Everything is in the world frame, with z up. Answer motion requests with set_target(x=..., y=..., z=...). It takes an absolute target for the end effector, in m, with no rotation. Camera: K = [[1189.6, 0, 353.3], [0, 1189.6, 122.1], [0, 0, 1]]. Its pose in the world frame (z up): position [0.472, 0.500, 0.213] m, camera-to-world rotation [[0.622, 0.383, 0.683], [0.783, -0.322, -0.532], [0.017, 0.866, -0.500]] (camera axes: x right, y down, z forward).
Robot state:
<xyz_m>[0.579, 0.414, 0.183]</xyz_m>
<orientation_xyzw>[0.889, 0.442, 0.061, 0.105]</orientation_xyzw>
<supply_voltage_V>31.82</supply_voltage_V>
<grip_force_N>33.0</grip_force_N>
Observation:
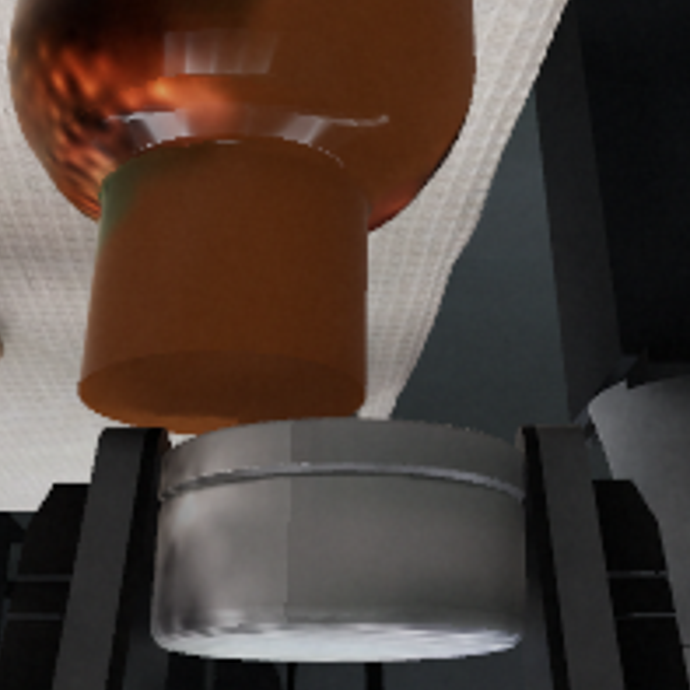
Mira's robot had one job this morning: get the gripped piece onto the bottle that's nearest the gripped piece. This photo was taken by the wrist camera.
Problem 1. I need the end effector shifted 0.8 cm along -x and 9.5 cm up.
set_target(x=0.571, y=0.414, z=0.278)
